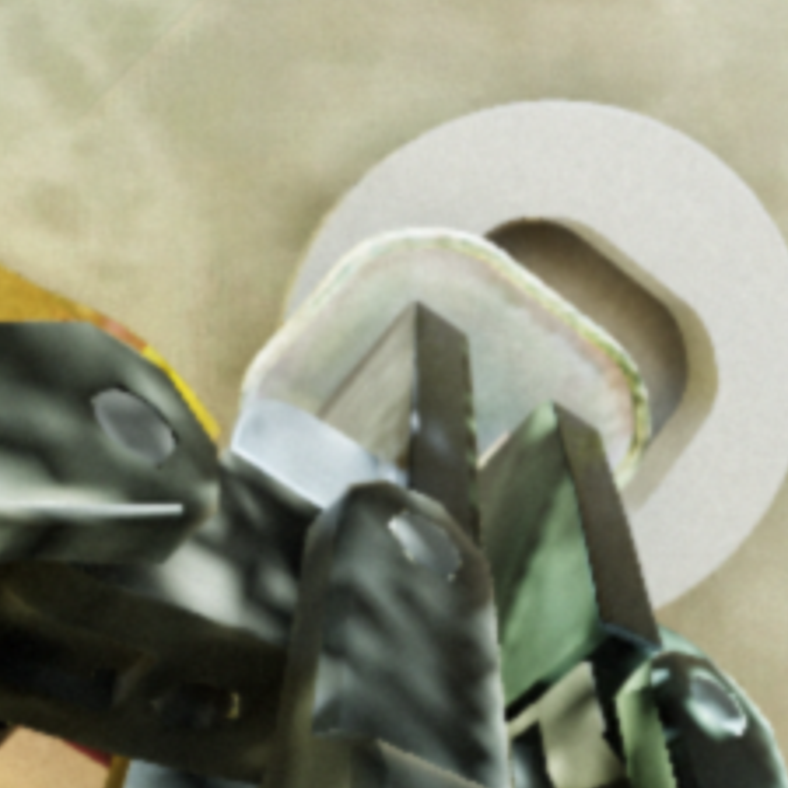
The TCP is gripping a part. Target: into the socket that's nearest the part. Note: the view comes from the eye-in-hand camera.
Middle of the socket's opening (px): (562, 379)
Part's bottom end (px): (446, 417)
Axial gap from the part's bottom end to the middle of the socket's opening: 28.5 mm
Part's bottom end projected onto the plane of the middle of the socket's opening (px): (410, 381)
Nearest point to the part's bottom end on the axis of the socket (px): (631, 412)

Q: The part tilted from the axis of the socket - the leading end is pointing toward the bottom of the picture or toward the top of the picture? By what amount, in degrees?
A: 13.3 degrees up

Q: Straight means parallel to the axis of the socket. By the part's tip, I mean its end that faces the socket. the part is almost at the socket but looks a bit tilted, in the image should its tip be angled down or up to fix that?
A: its tip should be angled down.

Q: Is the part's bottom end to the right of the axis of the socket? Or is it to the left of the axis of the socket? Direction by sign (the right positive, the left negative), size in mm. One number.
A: -20.8

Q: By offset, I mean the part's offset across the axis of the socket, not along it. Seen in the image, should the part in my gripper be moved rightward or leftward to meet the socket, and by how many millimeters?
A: Rightward, 20.8 mm
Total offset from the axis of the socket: 20.8 mm
